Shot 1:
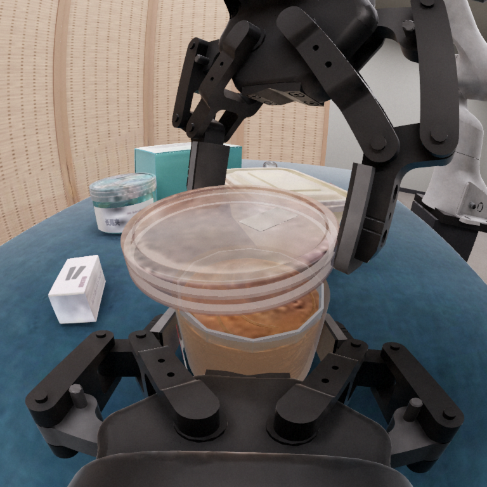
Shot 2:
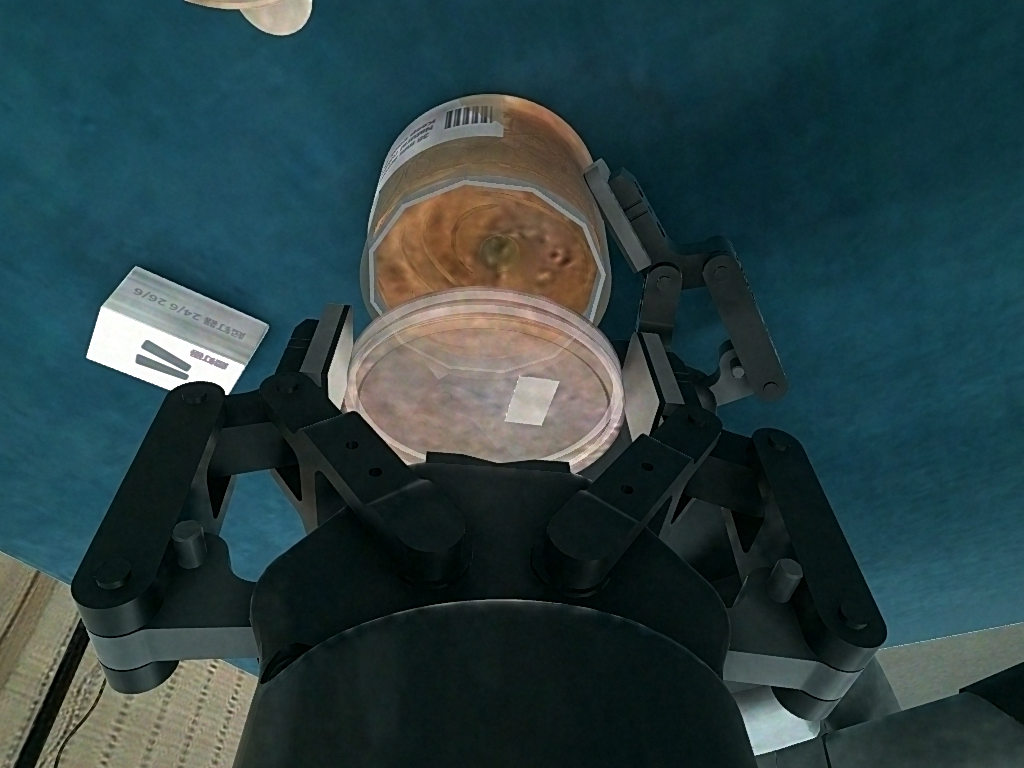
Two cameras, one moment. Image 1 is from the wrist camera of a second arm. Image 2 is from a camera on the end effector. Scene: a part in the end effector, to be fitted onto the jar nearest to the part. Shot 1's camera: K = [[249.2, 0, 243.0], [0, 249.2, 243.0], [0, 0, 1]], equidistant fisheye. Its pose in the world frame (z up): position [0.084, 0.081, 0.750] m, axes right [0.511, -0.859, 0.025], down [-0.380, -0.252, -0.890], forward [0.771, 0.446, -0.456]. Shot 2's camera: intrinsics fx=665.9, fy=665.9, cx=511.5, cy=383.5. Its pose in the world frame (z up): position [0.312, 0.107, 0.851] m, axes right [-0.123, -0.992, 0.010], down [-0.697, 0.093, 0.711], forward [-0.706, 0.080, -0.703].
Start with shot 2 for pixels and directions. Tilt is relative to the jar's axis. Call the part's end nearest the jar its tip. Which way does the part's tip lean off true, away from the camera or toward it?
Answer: Toward
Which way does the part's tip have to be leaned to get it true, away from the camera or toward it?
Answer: Away
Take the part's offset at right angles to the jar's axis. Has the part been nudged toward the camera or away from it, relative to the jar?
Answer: Away from it
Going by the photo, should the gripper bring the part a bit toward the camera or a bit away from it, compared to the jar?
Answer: A bit toward the camera, 16.2 mm.
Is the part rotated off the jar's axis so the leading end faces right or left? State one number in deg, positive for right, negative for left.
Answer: 1
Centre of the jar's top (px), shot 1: (251, 283)
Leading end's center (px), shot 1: (230, 240)
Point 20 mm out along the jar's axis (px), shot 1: (252, 250)
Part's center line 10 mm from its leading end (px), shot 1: (229, 218)
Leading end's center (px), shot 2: (485, 390)
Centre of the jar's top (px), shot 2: (486, 288)
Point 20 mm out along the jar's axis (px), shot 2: (485, 327)
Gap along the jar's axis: 31.5 mm
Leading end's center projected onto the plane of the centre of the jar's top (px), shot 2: (486, 326)
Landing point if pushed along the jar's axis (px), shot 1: (230, 298)
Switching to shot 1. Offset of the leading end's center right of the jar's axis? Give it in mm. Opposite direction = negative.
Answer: -10.0
